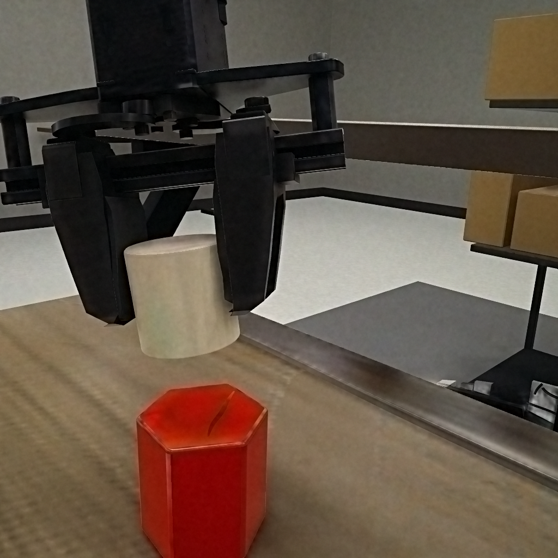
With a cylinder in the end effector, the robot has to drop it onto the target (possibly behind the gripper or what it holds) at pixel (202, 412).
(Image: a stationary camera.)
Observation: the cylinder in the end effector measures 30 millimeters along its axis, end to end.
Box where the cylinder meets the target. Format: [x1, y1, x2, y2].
[0, 210, 310, 520]
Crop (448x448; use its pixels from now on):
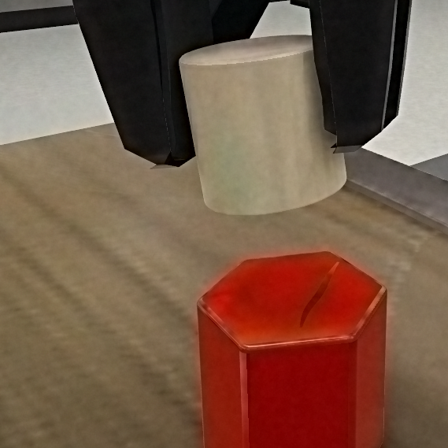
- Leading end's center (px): (276, 189)
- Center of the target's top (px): (292, 292)
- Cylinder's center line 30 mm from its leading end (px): (253, 46)
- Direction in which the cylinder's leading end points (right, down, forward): [0.11, 0.97, 0.23]
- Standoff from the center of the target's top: 25.0 mm
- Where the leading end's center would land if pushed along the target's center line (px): (278, 296)
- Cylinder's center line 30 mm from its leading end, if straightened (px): (274, 47)

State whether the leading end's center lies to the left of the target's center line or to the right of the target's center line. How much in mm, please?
Left, 3.0 mm

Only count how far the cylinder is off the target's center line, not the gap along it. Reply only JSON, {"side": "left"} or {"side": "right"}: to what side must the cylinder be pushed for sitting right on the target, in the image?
{"side": "right"}

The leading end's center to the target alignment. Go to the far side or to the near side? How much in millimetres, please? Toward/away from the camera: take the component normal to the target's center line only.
Far side, 1.2 mm

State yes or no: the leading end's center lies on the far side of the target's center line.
No

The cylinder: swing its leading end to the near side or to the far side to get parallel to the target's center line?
Far side

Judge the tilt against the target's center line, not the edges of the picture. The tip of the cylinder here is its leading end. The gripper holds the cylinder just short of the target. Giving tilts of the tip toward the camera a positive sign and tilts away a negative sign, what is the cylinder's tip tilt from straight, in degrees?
+4°

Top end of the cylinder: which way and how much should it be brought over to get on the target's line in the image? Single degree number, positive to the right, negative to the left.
8°

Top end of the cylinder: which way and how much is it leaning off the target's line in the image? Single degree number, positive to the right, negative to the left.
-8°
